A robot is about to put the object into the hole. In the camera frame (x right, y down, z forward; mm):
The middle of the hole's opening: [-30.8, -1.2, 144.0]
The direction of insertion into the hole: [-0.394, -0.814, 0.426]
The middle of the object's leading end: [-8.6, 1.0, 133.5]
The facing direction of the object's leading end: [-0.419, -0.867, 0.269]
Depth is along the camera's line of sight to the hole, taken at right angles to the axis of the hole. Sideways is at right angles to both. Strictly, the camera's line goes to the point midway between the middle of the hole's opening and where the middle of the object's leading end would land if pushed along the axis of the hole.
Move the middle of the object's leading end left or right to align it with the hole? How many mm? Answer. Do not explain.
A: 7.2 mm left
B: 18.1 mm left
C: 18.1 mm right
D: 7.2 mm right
B
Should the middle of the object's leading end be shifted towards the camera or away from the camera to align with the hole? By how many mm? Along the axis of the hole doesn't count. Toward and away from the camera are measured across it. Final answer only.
away, 7.1 mm
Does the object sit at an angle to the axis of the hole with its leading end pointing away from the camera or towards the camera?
towards
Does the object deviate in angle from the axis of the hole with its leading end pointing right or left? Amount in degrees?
left, 1°
